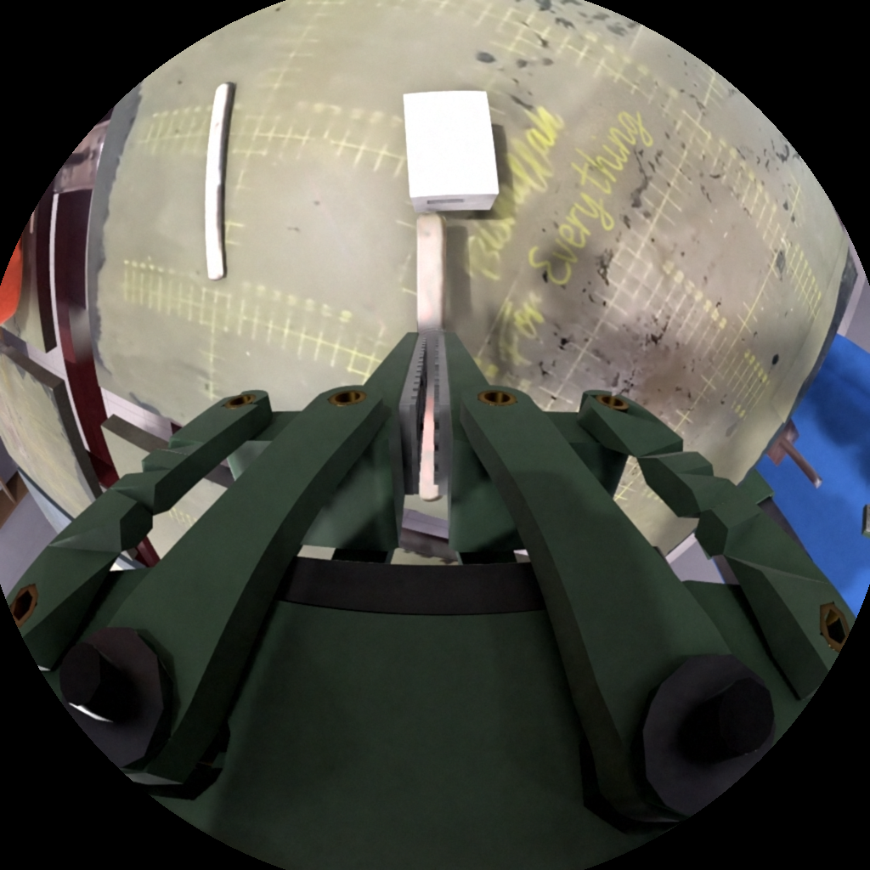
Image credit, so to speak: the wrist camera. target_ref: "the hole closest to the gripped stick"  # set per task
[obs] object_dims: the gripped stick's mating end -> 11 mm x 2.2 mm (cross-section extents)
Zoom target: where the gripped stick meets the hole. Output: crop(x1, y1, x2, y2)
crop(350, 160, 510, 320)
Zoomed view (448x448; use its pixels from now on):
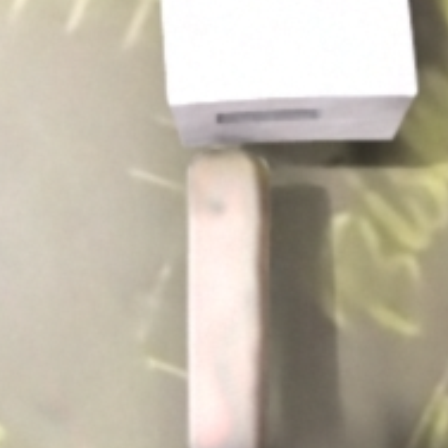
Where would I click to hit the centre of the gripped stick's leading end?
(229, 149)
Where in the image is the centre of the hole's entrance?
(269, 115)
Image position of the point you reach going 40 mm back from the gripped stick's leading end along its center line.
(228, 426)
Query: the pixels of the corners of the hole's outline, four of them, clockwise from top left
(214, 113), (323, 108), (321, 119), (216, 124)
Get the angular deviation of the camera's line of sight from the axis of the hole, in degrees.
71°
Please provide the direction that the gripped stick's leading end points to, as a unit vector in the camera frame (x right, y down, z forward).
[0.00, -0.92, -0.40]
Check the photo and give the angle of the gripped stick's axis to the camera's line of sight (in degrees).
73°
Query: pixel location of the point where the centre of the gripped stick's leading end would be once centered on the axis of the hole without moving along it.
(270, 130)
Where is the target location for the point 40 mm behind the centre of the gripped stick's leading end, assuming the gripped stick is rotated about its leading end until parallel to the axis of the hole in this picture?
(247, 425)
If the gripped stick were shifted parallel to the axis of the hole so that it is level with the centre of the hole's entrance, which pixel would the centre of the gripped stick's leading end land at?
(228, 134)
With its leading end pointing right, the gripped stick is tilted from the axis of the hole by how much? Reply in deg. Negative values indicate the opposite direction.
4
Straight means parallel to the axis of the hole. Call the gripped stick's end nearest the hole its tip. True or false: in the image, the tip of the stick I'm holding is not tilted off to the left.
True
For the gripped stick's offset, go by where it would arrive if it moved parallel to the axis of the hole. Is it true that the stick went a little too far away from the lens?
Yes
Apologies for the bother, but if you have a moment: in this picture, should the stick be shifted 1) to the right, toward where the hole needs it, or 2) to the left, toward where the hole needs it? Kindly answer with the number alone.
1
